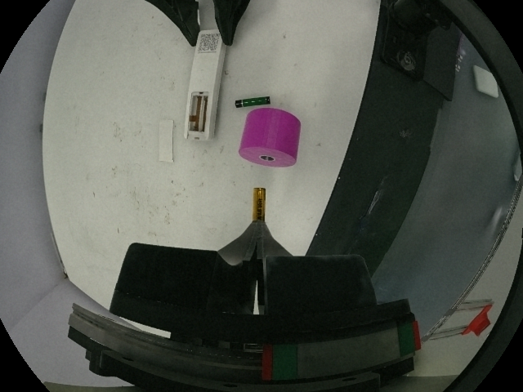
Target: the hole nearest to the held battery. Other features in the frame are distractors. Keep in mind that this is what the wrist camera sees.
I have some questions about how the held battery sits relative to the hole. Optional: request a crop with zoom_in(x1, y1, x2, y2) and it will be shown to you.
zoom_in(200, 130, 300, 230)
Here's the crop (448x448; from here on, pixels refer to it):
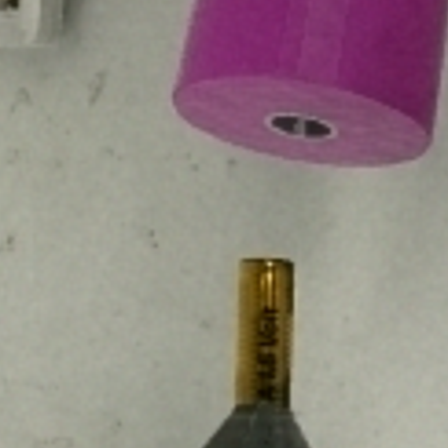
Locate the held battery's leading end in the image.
[266, 259]
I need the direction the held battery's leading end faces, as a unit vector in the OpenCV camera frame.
[0.03, -1.00, 0.05]
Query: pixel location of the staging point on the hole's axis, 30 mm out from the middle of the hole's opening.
[274, 274]
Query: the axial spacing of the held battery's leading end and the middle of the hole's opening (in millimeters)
28.9
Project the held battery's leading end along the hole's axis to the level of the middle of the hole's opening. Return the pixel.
[293, 110]
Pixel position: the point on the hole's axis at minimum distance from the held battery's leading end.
[275, 269]
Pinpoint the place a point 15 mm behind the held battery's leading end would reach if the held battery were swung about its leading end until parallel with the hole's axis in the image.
[252, 341]
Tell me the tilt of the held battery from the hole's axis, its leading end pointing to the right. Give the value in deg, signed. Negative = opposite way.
-8
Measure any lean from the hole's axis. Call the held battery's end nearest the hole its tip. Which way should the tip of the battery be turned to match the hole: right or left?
Right
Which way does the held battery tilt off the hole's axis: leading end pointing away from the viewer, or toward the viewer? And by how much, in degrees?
4 degrees toward
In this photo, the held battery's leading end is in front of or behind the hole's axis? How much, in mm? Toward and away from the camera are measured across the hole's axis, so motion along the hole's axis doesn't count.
Hard to tell from this view: somewhere between 15.0 mm in front and 5.0 mm in front. A closer look or another angle would help.
